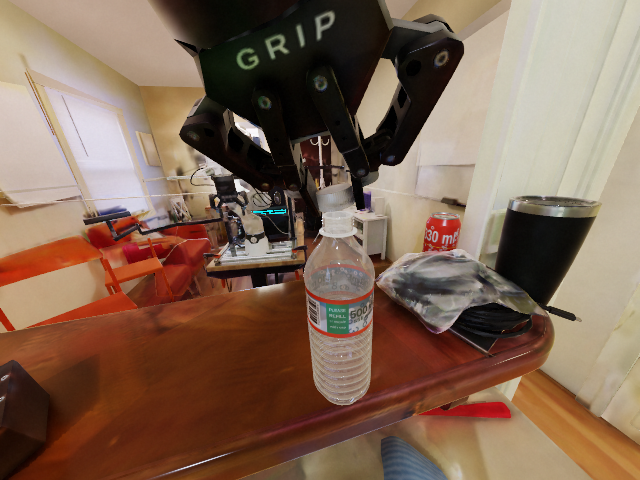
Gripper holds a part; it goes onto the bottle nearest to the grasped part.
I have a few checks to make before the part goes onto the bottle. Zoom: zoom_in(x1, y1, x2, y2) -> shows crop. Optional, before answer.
zoom_in(300, 150, 400, 250)
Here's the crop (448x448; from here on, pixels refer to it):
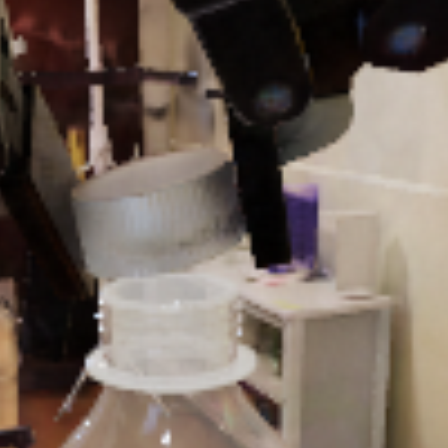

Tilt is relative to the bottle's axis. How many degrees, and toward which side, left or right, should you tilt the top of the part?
11.0 degrees, right

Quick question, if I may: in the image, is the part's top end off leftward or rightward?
It is off 11.0° leftward.

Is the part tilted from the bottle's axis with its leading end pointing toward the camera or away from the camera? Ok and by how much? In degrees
6.5° away

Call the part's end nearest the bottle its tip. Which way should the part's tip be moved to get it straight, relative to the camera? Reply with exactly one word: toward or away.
toward

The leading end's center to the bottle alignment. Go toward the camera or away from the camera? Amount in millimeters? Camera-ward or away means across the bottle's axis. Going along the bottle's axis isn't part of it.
Unclear from this view: somewhere between 11.0 mm toward and 4.0 mm away. A closer look or another angle would help.
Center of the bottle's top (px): (169, 287)
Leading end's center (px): (165, 249)
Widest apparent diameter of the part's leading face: 164 px
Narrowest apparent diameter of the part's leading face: 48 px
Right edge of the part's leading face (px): (246, 230)
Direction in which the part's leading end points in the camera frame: [0.25, 0.87, 0.43]
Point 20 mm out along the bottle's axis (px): (167, 176)
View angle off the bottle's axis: 76.7°
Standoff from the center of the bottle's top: 6.0 mm
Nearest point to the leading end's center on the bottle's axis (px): (168, 254)
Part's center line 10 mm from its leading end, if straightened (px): (164, 194)
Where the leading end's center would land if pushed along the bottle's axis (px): (166, 280)
